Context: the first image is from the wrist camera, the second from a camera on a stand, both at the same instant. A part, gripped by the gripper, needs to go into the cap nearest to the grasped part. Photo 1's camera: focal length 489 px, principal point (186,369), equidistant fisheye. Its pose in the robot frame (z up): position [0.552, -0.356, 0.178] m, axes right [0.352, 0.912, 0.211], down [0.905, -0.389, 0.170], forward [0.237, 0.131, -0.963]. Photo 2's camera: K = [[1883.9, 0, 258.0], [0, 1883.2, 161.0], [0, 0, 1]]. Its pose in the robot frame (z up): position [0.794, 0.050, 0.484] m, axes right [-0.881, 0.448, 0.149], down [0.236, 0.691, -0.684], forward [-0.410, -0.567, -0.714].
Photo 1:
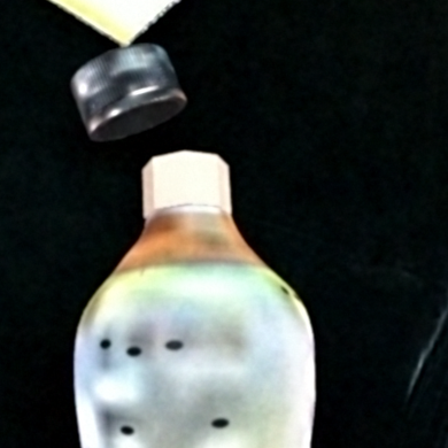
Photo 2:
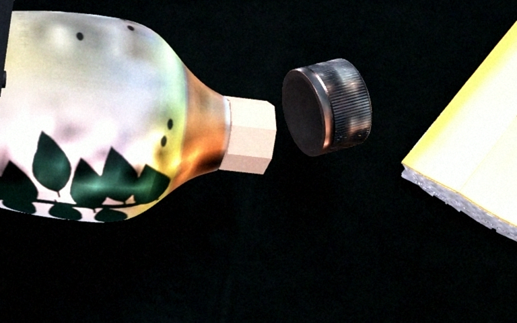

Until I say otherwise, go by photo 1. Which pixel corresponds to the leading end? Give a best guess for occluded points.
(185,166)
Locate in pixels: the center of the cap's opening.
(138,119)
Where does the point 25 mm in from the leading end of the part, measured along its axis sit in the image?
(188,247)
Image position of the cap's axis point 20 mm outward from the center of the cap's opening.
(161,178)
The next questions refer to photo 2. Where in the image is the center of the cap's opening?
(303,113)
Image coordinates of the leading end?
(265,137)
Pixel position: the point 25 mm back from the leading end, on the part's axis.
(193,129)
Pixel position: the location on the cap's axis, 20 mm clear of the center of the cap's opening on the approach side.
(252,126)
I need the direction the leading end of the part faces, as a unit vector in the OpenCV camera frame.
[0.96, 0.10, 0.27]
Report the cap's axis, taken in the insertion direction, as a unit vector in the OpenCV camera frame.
[0.88, -0.24, 0.40]
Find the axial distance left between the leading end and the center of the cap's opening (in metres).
0.019
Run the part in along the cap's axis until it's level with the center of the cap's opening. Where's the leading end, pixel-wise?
(314,124)
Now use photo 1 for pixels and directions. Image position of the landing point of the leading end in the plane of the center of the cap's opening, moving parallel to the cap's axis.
(162,110)
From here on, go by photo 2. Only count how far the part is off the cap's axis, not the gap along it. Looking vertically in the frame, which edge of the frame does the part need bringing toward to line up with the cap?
The top edge
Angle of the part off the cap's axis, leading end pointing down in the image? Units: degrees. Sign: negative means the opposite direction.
20
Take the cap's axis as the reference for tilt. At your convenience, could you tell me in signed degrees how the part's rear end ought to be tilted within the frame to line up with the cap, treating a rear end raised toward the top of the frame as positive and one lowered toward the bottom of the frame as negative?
-20°
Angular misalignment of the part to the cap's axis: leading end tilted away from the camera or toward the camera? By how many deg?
7 degrees toward
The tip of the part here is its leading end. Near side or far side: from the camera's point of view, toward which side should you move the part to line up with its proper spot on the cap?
Far side
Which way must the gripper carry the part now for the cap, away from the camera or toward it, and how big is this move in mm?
Away from the camera, 6 mm.
